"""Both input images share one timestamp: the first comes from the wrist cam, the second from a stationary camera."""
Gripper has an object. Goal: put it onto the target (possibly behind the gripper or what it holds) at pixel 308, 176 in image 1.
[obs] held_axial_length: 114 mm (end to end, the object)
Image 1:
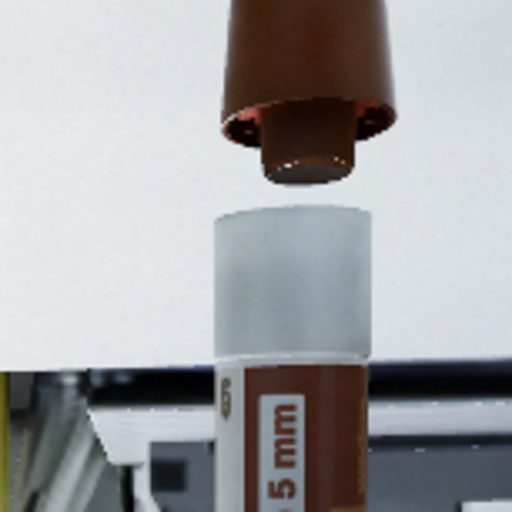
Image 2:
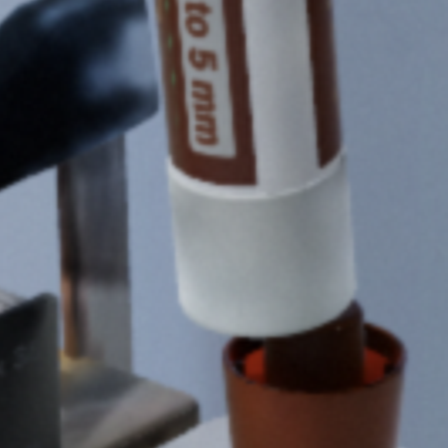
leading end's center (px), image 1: [292, 217]
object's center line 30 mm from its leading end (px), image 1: [290, 483]
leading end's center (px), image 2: [268, 295]
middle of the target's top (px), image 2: [314, 306]
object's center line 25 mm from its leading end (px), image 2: [249, 72]
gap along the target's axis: 3.0 mm
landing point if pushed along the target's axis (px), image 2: [268, 321]
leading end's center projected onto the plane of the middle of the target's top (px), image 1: [291, 190]
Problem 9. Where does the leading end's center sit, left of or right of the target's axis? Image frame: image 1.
left
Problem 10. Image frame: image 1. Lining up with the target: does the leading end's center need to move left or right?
right
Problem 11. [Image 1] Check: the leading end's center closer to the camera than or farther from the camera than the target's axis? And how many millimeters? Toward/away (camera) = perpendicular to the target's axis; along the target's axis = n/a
farther, 5.7 mm
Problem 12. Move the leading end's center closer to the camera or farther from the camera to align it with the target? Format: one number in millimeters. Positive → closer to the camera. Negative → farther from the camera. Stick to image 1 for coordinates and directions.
5.7
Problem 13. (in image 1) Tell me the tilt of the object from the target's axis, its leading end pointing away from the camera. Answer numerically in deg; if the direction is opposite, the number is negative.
-5
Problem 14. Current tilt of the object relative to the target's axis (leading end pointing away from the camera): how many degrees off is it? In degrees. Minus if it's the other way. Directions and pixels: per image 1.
-5
